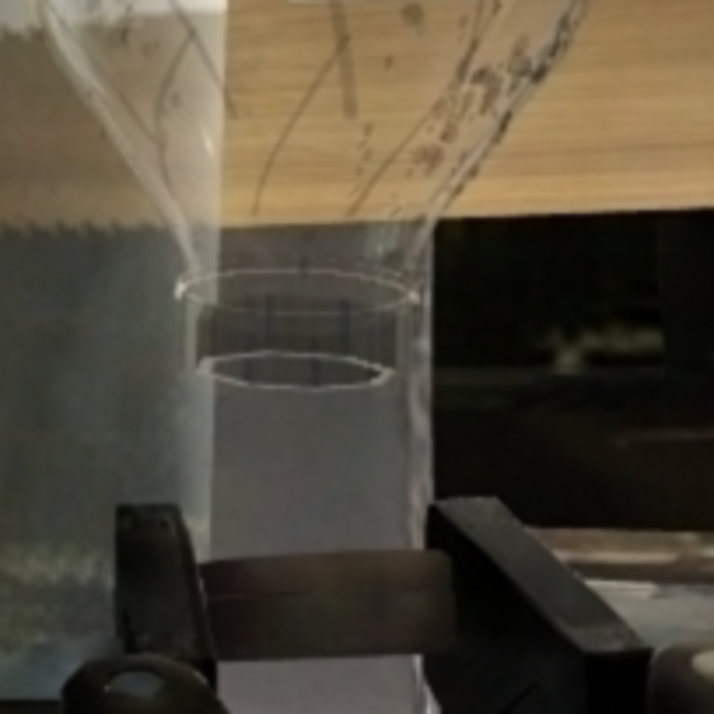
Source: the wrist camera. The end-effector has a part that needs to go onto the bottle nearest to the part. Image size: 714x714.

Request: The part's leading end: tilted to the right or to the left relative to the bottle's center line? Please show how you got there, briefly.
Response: Leading end at [314, 559]
10 mm back along its center line: [325, 661]
If it were straight, that would be at [313, 660]
The difference has a component of 11.6 px to the right
At about 10.22 px/mm, that's 11.6 / 10.22 = 1.1 mm
Its rear end leans asin(1.1 / 10) = 6° that way, so its leading end points to the left
=> Left
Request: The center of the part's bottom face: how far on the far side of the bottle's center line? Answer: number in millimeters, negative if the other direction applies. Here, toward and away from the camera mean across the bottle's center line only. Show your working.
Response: Leading end at [314, 559], bottle at [293, 372]
Gap along the axis ≈ 19.1 mm
Pushed straight on, it lands at [317, 376]
Its miss has a component of 3.0 px further from the camera
Scale that way ≈ 1.79 px/mm
Offset = 3.0 / 1.79 = 1.7 mm
=> 1.7
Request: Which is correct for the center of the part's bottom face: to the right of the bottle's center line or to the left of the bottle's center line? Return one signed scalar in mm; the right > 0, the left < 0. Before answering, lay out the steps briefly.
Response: Leading end at [314, 559], bottle at [293, 372]
Gap along the axis ≈ 19.1 mm
Pushed straight on, it lands at [317, 376]
Its miss has a component of 23.9 px to the right
Scale that way ≈ 9.71 px/mm
Offset = 23.9 / 9.71 = 2.5 mm
=> 2.5
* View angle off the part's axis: 87 degrees
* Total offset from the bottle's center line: 3.0 mm
